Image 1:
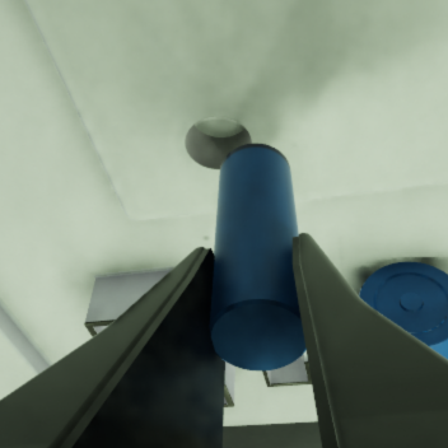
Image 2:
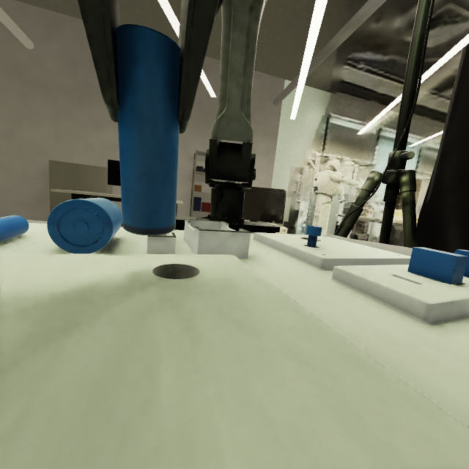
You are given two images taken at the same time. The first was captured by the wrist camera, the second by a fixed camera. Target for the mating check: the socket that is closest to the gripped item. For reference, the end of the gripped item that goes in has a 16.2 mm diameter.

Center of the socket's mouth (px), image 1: (218, 144)
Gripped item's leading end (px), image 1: (255, 173)
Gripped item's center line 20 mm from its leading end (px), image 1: (255, 225)
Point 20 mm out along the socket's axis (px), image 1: (214, 199)
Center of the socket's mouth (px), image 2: (176, 270)
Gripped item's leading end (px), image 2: (150, 227)
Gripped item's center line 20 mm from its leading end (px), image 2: (150, 164)
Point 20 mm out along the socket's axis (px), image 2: (180, 216)
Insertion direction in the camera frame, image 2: [-0.10, 0.98, 0.15]
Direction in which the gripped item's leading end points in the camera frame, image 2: [-0.13, 0.94, 0.32]
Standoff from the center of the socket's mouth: 16.0 mm
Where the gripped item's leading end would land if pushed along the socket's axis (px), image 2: (148, 273)
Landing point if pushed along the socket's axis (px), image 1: (254, 130)

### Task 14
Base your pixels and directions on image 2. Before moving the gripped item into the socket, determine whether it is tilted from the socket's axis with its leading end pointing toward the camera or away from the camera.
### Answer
Away

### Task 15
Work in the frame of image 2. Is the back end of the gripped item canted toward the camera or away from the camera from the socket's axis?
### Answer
Toward

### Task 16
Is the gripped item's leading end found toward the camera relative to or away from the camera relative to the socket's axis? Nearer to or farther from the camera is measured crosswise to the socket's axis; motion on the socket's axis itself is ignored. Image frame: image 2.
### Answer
Toward

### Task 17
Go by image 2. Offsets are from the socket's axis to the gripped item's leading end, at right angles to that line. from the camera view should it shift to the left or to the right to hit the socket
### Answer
to the right
